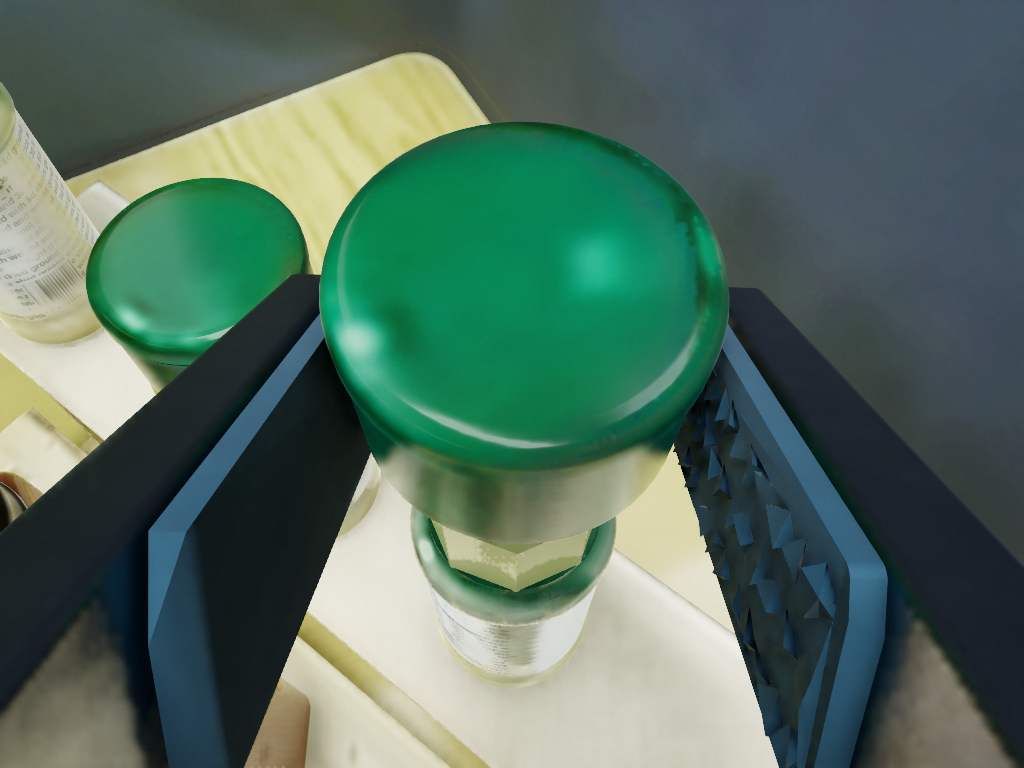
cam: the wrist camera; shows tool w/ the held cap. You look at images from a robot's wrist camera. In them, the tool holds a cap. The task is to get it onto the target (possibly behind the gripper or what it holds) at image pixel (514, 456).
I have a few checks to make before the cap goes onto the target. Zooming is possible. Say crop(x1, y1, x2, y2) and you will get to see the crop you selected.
crop(240, 130, 850, 740)
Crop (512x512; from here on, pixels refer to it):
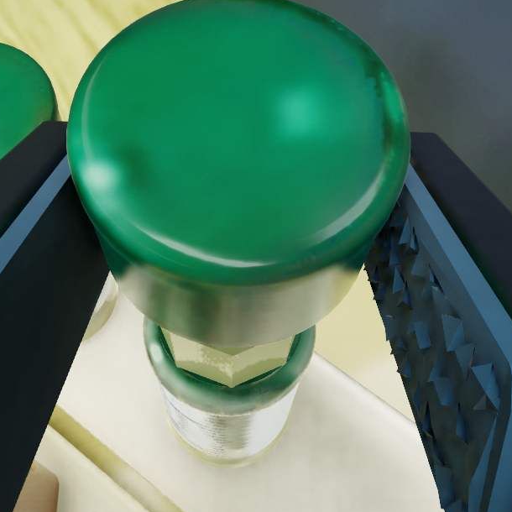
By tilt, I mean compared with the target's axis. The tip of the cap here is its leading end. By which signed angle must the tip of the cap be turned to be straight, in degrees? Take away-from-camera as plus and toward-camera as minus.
-1.6°
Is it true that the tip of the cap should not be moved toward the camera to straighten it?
No
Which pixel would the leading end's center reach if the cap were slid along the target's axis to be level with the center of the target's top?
(233, 307)
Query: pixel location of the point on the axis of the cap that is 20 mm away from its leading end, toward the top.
(238, 132)
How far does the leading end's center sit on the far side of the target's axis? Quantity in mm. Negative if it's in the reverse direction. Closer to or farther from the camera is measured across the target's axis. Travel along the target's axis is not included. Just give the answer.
-6.1
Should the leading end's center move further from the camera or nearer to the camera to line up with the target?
further
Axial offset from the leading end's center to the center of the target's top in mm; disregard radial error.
31.8 mm
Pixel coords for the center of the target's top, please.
(230, 274)
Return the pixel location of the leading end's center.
(234, 218)
